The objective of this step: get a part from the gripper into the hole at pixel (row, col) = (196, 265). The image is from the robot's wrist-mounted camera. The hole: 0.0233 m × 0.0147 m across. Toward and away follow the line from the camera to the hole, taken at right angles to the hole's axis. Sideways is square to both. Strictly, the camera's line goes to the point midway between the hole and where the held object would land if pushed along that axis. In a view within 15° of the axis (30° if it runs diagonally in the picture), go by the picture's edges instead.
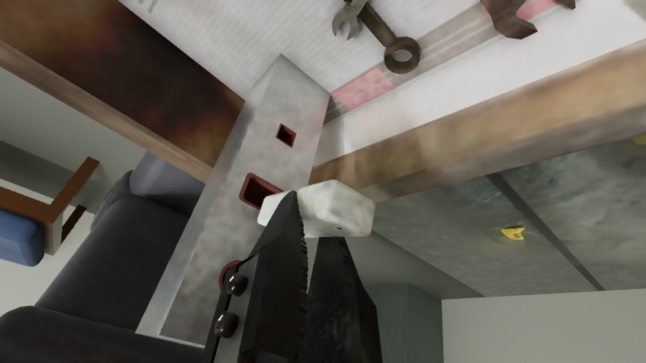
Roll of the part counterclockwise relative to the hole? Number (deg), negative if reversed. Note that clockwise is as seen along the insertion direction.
4
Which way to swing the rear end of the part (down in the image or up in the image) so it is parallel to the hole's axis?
Up
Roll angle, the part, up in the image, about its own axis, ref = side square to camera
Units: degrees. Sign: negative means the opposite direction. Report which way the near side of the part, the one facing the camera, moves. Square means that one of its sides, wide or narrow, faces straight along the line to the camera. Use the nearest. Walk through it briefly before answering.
Across its leading end, its midline runs from (275, 231) to (284, 204)
Square to the camera, that would run from (281, 231) to (278, 203)
So it's rolled about 27° up in the image
Answer: 27
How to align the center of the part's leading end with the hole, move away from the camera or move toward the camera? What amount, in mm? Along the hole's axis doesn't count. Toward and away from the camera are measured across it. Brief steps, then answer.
Leading end at (280, 217), hole at (265, 196)
Gap along the axis ≈ 21.2 mm
Pushed straight in, it lands at (257, 227)
Its miss has a component of 21.7 px toward the camera
Scale that way ≈ 1.67 px/mm
Offset = 21.7 / 1.67 = 13.0 mm
Answer: Away, 13.0 mm
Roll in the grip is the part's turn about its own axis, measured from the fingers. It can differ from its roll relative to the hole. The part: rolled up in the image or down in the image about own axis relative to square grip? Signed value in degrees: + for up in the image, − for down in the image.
-10
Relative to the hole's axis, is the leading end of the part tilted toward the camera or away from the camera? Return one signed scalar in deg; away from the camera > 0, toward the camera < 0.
7
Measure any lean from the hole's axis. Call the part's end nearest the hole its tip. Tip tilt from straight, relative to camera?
7° away from the camera.
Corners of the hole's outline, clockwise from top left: (251, 175), (286, 194), (280, 218), (242, 198)
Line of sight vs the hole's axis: 35°
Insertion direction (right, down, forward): [-0.63, 0.33, 0.70]
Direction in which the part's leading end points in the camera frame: [-0.62, 0.16, 0.77]
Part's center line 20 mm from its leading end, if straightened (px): (306, 205)
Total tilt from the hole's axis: 11°
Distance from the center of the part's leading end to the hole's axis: 17.9 mm
